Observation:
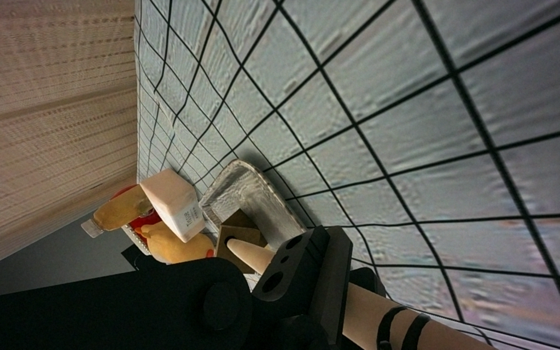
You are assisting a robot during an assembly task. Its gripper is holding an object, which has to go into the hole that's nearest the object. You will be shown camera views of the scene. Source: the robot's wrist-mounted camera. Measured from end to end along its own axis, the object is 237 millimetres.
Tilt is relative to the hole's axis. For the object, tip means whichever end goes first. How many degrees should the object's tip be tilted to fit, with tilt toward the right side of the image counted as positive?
4°
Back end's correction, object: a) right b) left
b
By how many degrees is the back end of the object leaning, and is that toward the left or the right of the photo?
4°, toward the right.
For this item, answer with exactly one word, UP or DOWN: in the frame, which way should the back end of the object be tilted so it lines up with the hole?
DOWN
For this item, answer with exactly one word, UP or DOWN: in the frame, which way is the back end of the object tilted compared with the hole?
UP
